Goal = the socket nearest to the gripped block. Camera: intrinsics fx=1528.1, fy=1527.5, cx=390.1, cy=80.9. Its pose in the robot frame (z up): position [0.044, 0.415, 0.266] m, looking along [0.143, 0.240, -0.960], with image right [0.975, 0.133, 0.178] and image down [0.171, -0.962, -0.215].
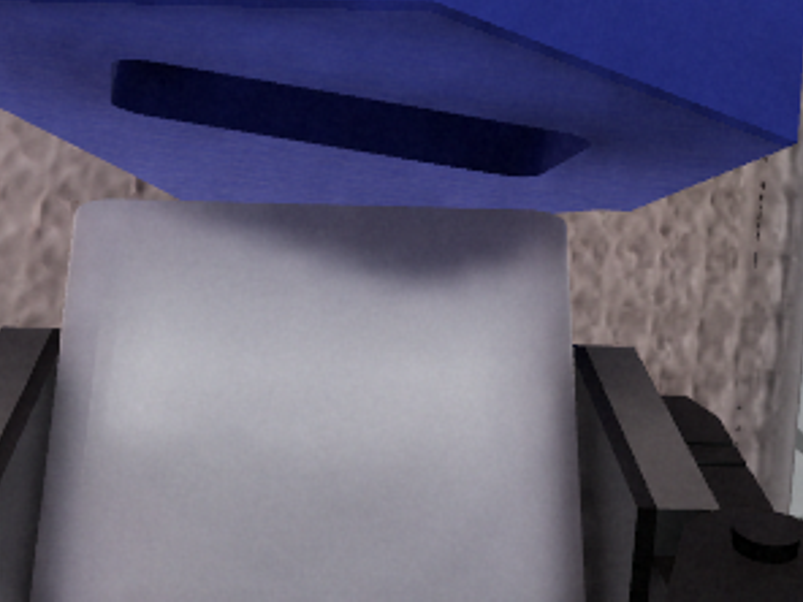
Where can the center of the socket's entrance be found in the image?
(342, 123)
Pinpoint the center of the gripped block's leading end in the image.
(322, 255)
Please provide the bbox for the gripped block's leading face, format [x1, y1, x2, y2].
[68, 197, 572, 305]
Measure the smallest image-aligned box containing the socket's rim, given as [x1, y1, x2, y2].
[110, 54, 603, 180]
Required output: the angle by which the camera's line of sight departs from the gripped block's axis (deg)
67.9°
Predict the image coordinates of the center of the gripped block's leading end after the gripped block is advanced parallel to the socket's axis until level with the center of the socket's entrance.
(341, 120)
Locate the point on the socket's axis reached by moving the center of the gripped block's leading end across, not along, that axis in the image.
(323, 257)
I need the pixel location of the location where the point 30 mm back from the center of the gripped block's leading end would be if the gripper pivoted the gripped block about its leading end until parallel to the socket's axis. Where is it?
(279, 550)
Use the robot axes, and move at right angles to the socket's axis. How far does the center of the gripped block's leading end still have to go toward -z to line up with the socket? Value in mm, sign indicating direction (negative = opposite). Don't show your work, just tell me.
+1.6
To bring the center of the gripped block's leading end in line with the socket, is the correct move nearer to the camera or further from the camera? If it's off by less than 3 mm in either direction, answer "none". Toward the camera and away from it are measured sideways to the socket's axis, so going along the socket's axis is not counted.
none
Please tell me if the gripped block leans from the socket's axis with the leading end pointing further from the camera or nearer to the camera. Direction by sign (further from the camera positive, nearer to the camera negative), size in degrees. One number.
+15.2
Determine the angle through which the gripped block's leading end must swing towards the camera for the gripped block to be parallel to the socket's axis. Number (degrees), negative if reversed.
+15.2
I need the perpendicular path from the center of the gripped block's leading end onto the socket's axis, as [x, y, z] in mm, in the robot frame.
[0.3, 0.0, -1.6]
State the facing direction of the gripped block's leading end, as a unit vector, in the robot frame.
[-0.07, 0.96, -0.27]
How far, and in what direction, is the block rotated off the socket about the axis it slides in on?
9.2 degrees counterclockwise
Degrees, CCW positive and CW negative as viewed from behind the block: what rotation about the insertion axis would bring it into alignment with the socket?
-9.2°
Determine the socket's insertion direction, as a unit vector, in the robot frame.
[0.00, 1.00, 0.00]
